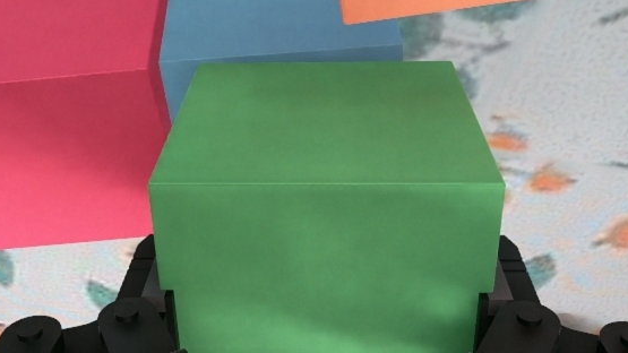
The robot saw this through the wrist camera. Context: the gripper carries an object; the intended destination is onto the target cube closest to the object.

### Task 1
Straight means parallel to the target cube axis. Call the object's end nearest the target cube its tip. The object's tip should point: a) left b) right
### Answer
a
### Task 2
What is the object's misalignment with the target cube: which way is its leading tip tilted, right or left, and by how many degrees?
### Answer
Right, 3 degrees
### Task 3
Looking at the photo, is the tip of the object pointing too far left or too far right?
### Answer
It's pointing too far right.
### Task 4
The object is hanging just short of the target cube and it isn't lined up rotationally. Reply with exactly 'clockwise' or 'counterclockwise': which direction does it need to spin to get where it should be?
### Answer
counterclockwise
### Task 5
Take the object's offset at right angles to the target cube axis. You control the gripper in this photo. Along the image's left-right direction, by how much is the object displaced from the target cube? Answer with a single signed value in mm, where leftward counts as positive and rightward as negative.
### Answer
-10.5 mm
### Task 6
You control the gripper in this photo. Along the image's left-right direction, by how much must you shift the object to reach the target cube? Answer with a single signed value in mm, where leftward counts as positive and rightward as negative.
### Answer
+10.5 mm
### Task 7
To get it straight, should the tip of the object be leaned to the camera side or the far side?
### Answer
Lean it 15° to the camera side.
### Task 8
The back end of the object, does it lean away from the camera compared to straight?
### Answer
No
